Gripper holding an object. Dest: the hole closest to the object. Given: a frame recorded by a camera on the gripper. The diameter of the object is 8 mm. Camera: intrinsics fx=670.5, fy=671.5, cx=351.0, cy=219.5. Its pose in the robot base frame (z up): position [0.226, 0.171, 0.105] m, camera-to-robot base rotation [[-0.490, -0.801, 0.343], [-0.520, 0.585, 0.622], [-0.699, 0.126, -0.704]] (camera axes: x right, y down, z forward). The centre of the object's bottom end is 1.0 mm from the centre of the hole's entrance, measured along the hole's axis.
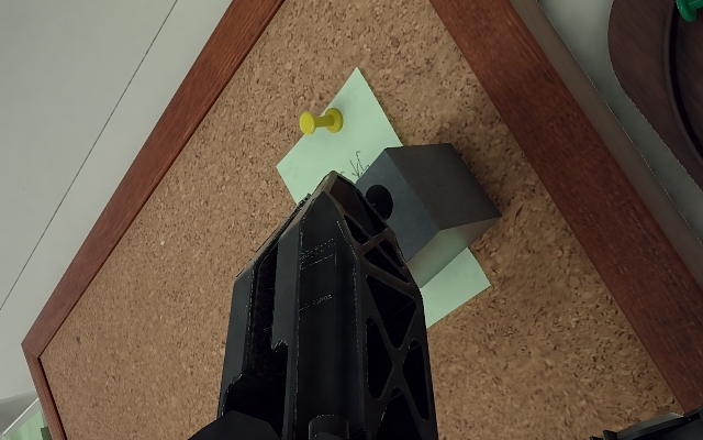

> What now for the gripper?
Tilt the object's rear end 3° up in the image and 9° farther from the camera, pivoting on its leading end. Then slide it straight in.
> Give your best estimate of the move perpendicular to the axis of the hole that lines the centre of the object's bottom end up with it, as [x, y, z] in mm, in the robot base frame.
[0.0, -0.2, 0.0]
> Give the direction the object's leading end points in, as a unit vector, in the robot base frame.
[0.12, 0.12, -0.99]
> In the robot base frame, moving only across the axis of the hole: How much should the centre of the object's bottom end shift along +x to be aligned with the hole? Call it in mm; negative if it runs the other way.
0.0
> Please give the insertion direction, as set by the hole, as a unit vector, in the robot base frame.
[0.00, 0.00, -1.00]
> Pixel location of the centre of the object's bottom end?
(375, 204)
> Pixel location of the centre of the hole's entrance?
(378, 203)
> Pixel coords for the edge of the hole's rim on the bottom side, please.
(381, 222)
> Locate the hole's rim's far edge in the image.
(364, 205)
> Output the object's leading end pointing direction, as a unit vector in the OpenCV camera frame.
[0.57, -0.15, 0.81]
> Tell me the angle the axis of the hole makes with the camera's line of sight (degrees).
43
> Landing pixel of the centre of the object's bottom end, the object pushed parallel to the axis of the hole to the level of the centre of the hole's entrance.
(378, 203)
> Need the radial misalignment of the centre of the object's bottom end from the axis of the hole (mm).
0.2
